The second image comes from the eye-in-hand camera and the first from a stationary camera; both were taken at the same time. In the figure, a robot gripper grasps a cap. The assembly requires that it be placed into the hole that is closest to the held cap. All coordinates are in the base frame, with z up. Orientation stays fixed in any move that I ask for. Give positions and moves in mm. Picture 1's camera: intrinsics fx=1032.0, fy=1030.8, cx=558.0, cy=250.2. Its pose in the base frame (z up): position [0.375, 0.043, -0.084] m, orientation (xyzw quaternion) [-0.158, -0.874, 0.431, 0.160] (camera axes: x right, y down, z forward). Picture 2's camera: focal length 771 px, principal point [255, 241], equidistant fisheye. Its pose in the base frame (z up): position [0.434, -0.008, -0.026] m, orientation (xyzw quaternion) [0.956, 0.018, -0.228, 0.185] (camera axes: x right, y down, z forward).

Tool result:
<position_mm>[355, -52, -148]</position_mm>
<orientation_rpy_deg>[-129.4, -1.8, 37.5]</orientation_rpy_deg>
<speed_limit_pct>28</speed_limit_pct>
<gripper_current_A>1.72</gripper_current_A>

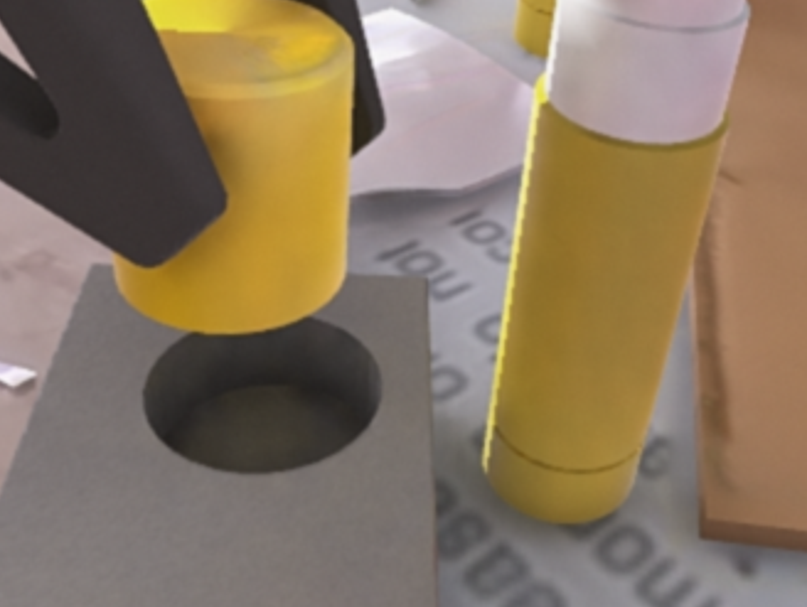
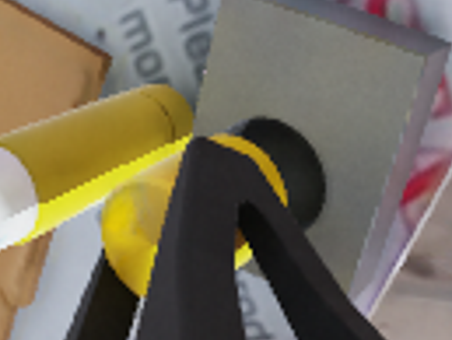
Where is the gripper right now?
[355, -52, -148]

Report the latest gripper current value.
1.72 A
